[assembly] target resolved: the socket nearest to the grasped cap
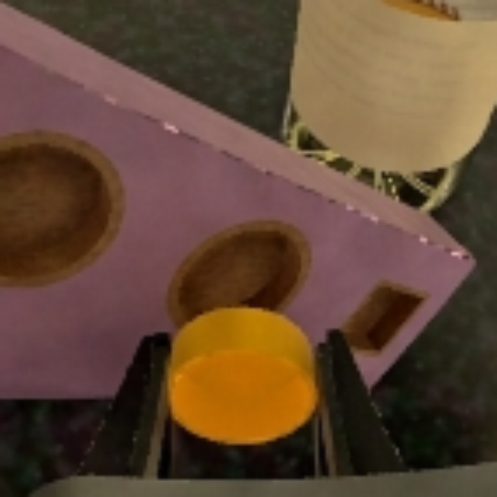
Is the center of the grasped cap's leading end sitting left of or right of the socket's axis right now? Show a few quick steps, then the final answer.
Leading end at (241, 354), socket at (241, 283)
Gap along the axis ≈ 20.1 mm
Pushed straight in, it lands at (204, 291)
Its miss has a component of 35.6 px left
Scale that way ≈ 4.4 px/mm
Offset = 35.6 / 4.4 = 8.1 mm
=> Left
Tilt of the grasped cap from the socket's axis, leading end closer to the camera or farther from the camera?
Farther
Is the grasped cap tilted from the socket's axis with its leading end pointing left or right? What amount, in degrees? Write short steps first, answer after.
Leading end at (241, 354)
10 mm back along its center line: (240, 390)
If it were straight, that would be at (262, 389)
The difference has a component of 18.7 px left
At about 5.1 px/mm, that's 18.7 / 5.1 = 3.7 mm
Its back end leans asin(3.7 / 10) = 22° that way, so its leading end points right
=> 22° right
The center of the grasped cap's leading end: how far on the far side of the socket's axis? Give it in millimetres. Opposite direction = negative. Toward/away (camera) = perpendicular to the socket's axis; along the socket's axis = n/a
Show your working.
Leading end at (241, 354), socket at (241, 283)
Gap along the axis ≈ 20.1 mm
Pushed straight in, it lands at (204, 291)
Its miss has a component of 11.3 px closer to the camera
Scale that way ≈ 2.87 px/mm
Offset = 11.3 / 2.87 = 3.9 mm
=> -3.9
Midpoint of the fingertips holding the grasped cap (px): (243, 353)
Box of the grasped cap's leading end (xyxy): [171, 303, 311, 398]
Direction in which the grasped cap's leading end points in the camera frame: [0.00, -0.39, 0.92]
